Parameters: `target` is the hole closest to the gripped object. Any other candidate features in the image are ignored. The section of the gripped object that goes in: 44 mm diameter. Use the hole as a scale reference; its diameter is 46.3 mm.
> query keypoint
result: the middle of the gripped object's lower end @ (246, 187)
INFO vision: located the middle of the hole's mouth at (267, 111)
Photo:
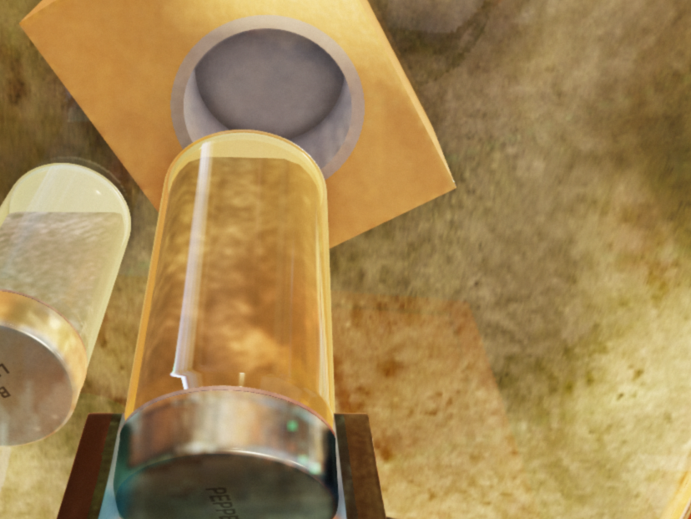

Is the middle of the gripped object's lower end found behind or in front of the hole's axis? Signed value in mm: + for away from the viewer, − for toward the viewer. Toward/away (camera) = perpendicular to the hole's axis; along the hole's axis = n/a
17.8
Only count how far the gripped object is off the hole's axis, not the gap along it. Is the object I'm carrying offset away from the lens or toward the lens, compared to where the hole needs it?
It's offset away from the lens.
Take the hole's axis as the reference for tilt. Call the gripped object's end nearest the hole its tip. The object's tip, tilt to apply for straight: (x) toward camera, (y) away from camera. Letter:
y
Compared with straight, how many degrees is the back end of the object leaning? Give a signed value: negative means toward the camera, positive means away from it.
+15°
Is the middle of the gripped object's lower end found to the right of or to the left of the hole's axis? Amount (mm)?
Left, 4.3 mm
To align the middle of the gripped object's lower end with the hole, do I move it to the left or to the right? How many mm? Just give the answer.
Right, 4.3 mm
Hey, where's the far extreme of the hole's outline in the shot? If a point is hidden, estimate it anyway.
(261, 186)
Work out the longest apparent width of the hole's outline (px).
168 px
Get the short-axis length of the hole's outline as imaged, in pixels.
157 px
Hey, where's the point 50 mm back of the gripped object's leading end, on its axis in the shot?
(236, 335)
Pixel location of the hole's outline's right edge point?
(351, 118)
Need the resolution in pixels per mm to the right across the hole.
3.6
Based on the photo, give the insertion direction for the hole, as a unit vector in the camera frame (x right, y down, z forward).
[0.00, -0.50, 0.87]
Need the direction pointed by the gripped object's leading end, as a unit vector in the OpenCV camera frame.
[0.01, -0.71, 0.70]
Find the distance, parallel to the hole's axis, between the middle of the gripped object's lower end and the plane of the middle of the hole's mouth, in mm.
12.2 mm
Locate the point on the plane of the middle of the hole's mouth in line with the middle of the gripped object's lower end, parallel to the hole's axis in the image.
(247, 168)
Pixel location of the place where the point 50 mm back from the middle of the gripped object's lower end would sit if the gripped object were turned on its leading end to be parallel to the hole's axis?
(236, 292)
